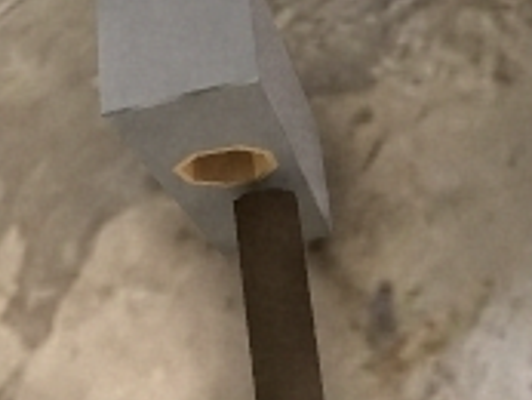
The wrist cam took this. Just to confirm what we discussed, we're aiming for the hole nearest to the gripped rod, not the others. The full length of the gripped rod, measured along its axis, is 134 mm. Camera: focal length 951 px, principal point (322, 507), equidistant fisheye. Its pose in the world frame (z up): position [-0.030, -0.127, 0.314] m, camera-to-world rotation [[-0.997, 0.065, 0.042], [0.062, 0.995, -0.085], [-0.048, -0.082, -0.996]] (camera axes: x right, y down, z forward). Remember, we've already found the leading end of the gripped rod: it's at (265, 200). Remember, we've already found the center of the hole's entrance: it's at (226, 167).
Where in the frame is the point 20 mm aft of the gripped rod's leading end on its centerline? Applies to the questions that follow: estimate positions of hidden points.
(278, 303)

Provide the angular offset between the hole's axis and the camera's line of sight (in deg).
64

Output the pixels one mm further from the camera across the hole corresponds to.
2.5

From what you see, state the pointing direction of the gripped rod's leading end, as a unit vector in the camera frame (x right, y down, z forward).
[-0.13, -0.99, 0.09]

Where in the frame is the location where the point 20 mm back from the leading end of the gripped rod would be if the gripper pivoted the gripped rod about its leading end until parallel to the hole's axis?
(277, 303)

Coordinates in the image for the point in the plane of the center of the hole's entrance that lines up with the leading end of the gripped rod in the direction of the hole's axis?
(263, 184)

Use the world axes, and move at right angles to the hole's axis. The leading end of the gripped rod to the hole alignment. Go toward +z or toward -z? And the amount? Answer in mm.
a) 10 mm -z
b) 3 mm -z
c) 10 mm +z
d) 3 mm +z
c

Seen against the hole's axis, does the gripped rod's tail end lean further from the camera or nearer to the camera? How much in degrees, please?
0°

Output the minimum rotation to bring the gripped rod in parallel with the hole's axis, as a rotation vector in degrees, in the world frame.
[0, 0, 0]

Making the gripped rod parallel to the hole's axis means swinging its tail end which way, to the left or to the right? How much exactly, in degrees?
0°

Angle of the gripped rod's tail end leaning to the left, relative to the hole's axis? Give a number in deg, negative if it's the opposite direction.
0

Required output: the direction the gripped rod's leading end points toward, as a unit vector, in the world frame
[0.07, -1.00, 0.00]

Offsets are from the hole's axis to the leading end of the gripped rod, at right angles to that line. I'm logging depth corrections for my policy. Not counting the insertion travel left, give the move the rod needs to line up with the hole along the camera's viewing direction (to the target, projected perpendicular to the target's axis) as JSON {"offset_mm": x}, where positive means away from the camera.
{"offset_mm": -9}

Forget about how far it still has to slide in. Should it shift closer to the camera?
Yes
